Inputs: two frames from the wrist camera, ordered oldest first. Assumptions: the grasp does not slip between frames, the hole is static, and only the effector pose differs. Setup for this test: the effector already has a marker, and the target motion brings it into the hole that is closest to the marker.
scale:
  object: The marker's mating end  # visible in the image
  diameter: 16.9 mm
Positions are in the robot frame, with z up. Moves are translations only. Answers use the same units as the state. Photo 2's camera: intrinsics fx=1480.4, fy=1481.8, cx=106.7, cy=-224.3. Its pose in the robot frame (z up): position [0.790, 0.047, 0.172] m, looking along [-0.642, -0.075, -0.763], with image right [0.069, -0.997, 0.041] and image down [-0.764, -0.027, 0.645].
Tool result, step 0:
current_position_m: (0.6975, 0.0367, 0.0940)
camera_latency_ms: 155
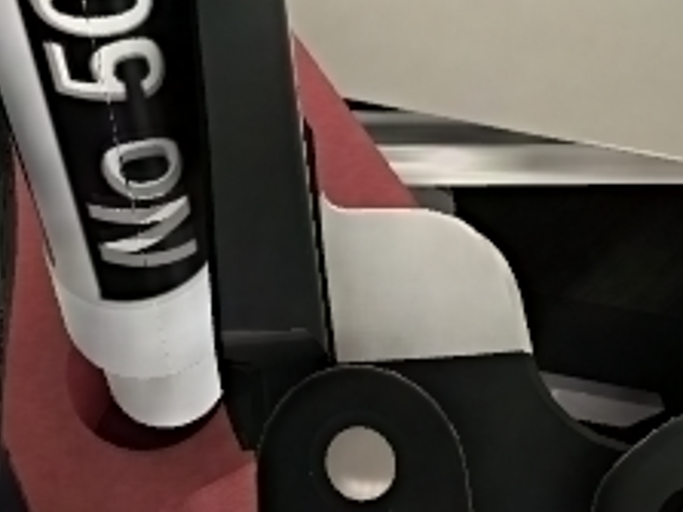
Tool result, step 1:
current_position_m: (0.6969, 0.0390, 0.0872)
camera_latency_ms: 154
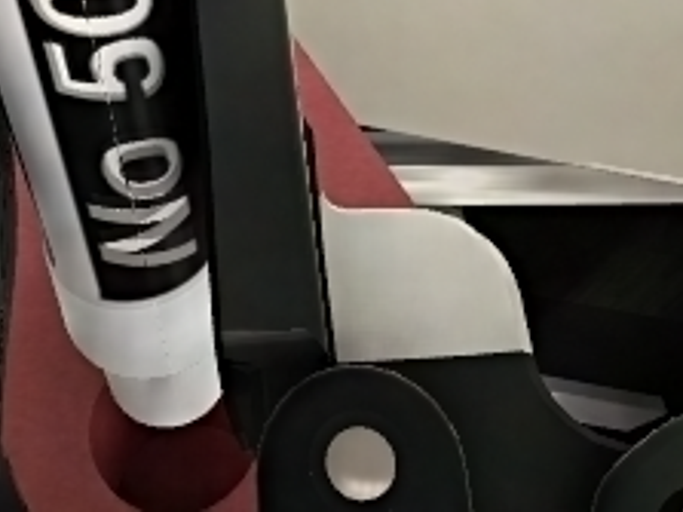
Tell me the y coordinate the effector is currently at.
0.0390
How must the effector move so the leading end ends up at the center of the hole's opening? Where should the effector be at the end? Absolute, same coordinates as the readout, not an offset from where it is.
(0.6865, 0.0374, 0.0879)
